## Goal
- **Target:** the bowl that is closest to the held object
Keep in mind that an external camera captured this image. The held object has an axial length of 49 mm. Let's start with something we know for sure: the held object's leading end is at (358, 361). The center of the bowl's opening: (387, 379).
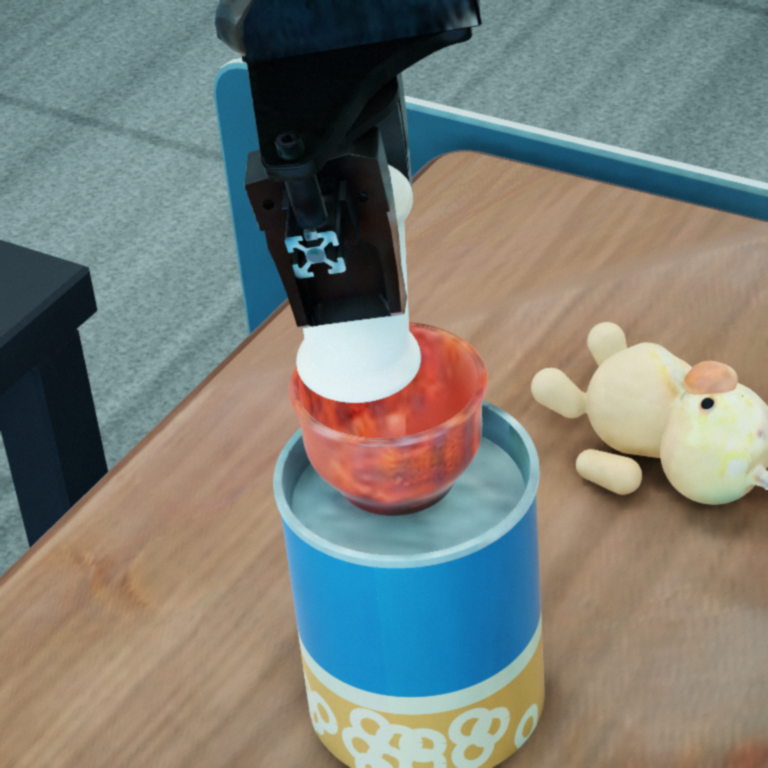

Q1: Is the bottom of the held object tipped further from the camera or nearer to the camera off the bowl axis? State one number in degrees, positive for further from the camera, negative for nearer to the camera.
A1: 4

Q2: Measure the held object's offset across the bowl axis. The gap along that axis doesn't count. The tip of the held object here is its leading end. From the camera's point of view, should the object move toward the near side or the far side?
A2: Toward the near side.

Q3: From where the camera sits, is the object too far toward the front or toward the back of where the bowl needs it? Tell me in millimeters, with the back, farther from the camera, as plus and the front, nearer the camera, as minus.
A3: +4 mm

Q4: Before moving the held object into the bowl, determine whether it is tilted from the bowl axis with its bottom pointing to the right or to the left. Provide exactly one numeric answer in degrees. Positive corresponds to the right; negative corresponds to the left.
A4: -1

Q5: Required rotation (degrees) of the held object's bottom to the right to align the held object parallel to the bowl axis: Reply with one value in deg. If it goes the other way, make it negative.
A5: 1

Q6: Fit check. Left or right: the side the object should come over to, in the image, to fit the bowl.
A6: Right
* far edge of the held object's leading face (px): (355, 321)
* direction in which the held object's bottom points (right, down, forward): [0.05, 0.74, 0.67]
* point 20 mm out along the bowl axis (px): (381, 310)
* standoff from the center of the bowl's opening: 3 mm
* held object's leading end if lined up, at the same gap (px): (386, 369)
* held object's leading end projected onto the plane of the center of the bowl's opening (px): (359, 371)
